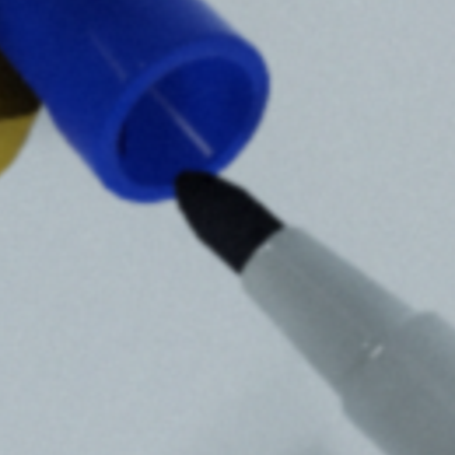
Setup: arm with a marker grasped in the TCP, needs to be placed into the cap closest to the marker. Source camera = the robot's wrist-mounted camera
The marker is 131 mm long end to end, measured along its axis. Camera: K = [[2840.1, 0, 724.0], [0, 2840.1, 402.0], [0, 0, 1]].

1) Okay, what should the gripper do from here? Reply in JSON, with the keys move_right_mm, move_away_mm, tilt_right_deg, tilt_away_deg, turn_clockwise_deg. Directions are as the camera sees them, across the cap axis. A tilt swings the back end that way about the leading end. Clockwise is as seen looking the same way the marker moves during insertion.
{"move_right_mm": 2.8, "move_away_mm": -0.1, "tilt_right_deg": -5, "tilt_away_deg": -14, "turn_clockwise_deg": 0}
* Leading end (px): (178, 176)
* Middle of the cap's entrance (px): (186, 123)
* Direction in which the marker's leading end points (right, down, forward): [-0.74, -0.64, 0.21]
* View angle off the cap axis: 52°
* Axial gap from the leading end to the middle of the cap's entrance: 2.8 mm
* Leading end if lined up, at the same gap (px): (209, 147)
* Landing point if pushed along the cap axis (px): (156, 152)
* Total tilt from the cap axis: 15°
